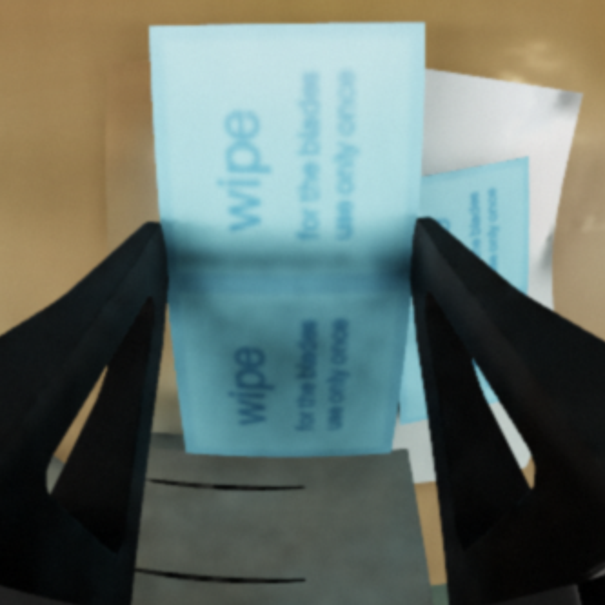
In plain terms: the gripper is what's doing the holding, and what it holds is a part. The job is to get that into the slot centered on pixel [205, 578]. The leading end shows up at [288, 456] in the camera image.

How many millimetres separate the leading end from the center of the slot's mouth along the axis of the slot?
31 mm
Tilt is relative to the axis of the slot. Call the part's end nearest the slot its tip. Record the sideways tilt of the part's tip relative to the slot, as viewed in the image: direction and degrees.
Left, 2°
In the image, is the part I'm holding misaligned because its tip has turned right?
No
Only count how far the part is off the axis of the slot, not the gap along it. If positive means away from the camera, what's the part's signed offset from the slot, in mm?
+21 mm
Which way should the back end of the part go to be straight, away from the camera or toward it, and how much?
Toward the camera, 10 degrees.
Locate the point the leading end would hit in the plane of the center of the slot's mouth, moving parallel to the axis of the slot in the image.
[288, 508]
